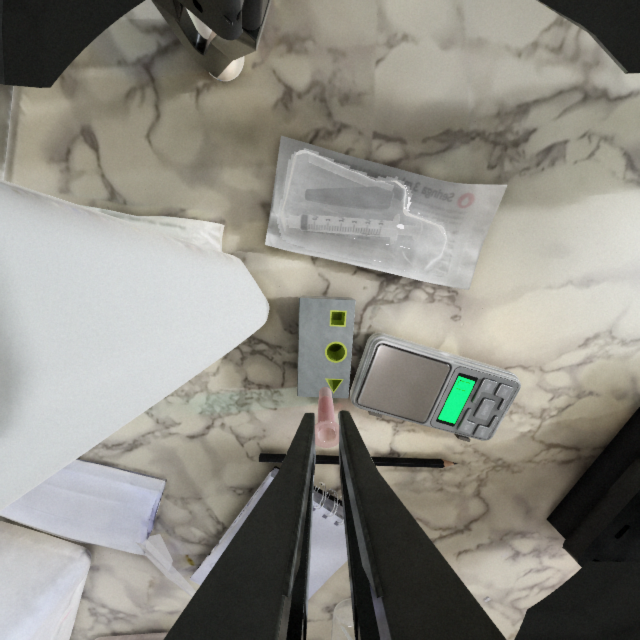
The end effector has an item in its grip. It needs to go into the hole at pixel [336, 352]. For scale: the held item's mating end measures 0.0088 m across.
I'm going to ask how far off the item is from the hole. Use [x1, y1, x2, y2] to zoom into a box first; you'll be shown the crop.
[260, 320, 380, 440]
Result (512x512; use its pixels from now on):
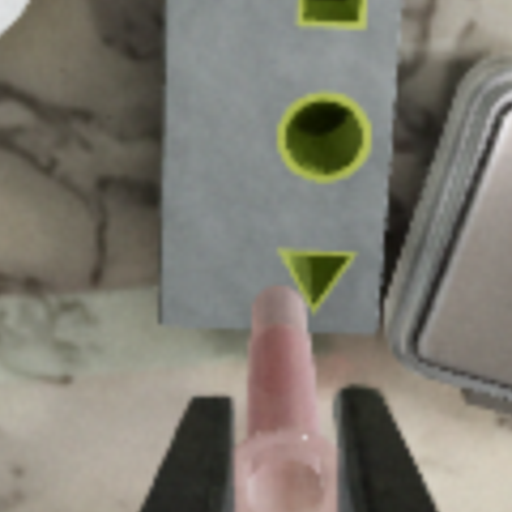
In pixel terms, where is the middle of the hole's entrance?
(324, 137)
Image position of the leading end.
(278, 309)
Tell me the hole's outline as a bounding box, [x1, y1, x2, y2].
[285, 100, 363, 174]
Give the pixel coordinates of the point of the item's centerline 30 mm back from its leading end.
(285, 473)
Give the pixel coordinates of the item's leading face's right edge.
(304, 306)
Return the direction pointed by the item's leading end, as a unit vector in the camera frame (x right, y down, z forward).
[0.00, -0.25, 0.97]
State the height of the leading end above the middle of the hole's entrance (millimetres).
15.2 mm
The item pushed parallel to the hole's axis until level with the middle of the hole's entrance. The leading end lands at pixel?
(276, 258)
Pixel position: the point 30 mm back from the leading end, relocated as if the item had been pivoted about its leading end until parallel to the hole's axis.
(283, 457)
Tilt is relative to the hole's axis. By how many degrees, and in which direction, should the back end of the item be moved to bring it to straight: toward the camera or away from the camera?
4.0°, toward the camera
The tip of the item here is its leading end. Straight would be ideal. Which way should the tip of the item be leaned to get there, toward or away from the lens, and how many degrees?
Away from the lens, 4.0°
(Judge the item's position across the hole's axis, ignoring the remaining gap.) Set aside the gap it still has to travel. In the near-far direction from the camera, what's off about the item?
It's too far from the camera.
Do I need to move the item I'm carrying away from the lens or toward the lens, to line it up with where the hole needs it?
I need to move it toward the lens.
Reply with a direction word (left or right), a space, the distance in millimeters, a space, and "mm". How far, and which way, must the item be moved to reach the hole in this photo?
right 9.9 mm
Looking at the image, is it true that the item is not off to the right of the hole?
Yes
